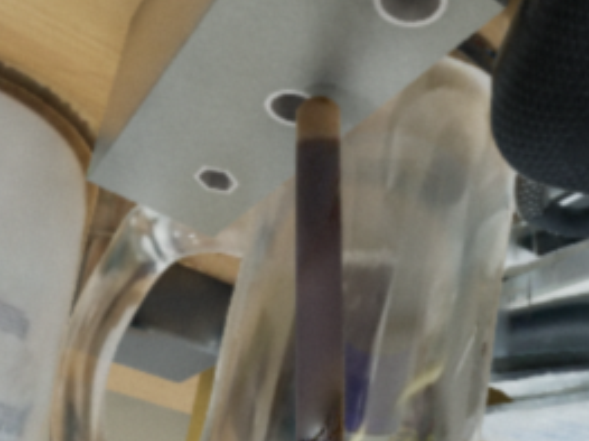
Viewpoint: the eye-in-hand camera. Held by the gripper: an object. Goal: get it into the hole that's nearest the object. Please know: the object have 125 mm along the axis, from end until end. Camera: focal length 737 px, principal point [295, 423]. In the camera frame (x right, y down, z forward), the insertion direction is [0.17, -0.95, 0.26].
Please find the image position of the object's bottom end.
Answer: [318, 105]

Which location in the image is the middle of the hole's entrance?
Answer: [293, 108]

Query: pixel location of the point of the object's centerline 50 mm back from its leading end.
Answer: [318, 370]

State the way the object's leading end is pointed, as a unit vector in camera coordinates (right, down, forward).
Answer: [0.01, -0.97, 0.25]

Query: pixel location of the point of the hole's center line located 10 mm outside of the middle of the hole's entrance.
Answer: [284, 154]

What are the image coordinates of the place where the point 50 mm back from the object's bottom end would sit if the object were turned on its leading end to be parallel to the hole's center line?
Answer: [267, 364]

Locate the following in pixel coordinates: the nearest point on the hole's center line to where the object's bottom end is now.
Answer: [291, 121]

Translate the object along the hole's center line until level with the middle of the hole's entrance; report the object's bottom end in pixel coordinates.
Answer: [320, 92]

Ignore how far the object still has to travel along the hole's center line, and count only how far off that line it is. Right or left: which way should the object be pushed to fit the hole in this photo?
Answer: It should be pushed to the left.

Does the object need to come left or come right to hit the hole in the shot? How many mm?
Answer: Left, 4 mm

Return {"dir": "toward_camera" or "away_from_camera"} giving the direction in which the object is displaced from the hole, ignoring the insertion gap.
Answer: {"dir": "toward_camera"}

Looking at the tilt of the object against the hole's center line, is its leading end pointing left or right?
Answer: left

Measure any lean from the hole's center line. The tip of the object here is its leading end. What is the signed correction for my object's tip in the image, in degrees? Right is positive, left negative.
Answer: 9°
